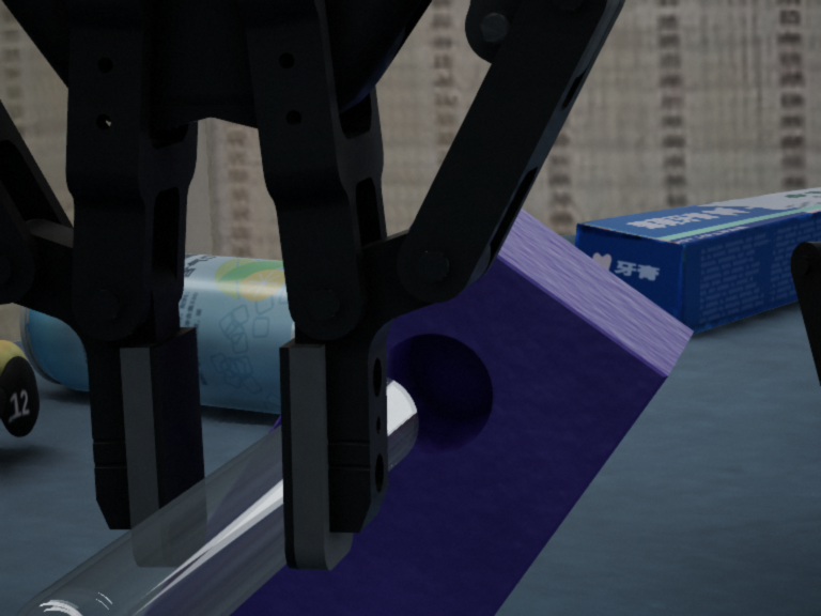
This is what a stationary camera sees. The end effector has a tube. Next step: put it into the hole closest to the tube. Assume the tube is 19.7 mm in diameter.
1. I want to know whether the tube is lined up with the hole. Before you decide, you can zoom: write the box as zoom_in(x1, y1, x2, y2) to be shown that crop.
zoom_in(240, 250, 570, 580)
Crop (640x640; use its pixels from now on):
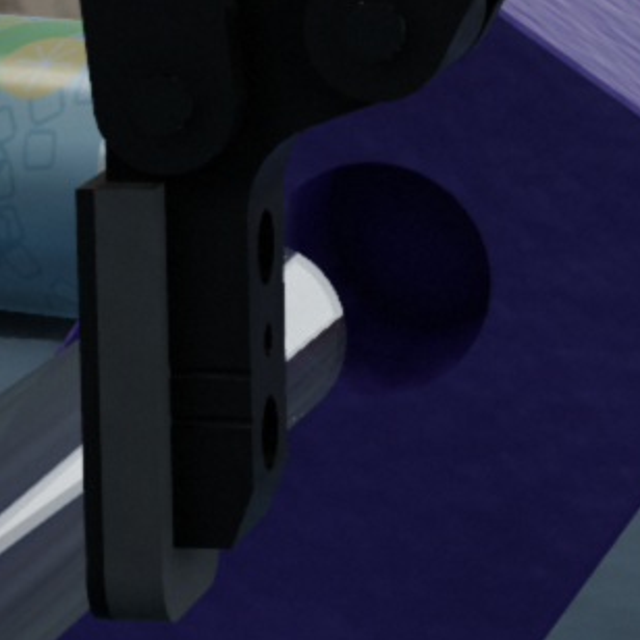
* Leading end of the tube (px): [253, 332]
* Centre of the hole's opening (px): [373, 279]
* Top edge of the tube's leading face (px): [254, 238]
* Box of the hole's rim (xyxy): [257, 162, 490, 395]
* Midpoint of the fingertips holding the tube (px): [6, 514]
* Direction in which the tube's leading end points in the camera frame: [0.20, -0.13, 0.97]
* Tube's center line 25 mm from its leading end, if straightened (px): [201, 382]
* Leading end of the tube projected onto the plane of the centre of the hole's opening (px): [280, 307]
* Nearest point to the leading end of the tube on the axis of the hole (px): [349, 304]
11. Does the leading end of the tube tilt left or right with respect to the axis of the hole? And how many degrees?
0.3 degrees right
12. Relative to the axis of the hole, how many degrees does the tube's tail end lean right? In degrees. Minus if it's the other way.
-0.3
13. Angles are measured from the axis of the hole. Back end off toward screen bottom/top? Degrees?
Toward screen top, 1.6°
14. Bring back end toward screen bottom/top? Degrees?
Toward screen bottom, 1.6°
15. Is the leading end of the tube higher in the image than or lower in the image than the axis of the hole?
Lower
